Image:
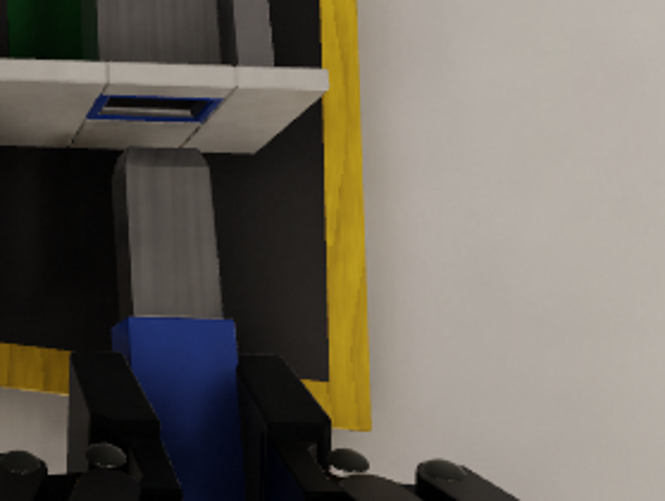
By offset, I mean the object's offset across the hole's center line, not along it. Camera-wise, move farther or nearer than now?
Nearer

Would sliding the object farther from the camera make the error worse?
Yes
